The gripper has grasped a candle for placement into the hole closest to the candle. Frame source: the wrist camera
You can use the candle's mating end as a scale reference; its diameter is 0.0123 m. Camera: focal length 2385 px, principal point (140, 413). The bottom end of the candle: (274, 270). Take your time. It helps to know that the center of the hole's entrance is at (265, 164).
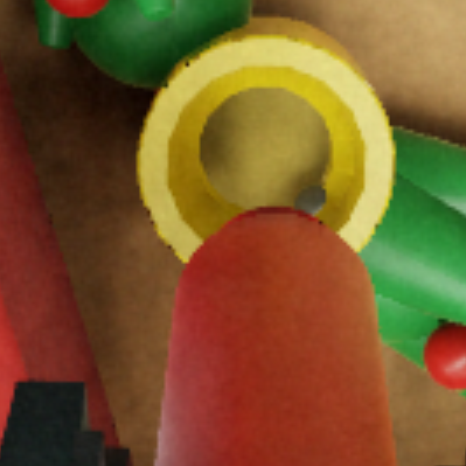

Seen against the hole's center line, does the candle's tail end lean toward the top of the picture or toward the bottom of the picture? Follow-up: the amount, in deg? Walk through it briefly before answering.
Leading end at (274, 270)
30 mm back along its center line: (275, 398)
If it were straight, that would be at (279, 341)
The difference has a component of 57.5 px toward the bottom of the picture
At about 13.68 px/mm, that's 57.5 / 13.68 = 4.2 mm
Its tail end leans asin(4.2 / 30) = 8° that way, so its leading end points toward the top of the picture
=> Down, 8°
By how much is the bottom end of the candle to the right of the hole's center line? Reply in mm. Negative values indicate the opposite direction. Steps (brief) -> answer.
Leading end at (274, 270), hole at (265, 164)
Gap along the axis ≈ 25.2 mm
Pushed straight in, it lands at (271, 225)
Its miss has a component of 6.2 px to the right
Scale that way ≈ 10.71 px/mm
Offset = 6.2 / 10.71 = 0.6 mm
=> 0.6
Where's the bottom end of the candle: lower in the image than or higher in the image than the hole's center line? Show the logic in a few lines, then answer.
Leading end at (274, 270), hole at (265, 164)
Gap along the axis ≈ 25.2 mm
Pushed straight in, it lands at (271, 225)
Its miss has a component of 60.6 px toward the bottom of the picture
Scale that way ≈ 10.64 px/mm
Offset = 60.6 / 10.64 = 5.7 mm
=> Lower
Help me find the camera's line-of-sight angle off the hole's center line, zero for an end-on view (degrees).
7°
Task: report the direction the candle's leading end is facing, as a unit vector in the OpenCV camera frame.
[0.05, -0.36, 0.93]
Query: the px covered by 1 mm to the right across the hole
10.7
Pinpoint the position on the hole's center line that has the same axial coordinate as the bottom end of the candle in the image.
(268, 202)
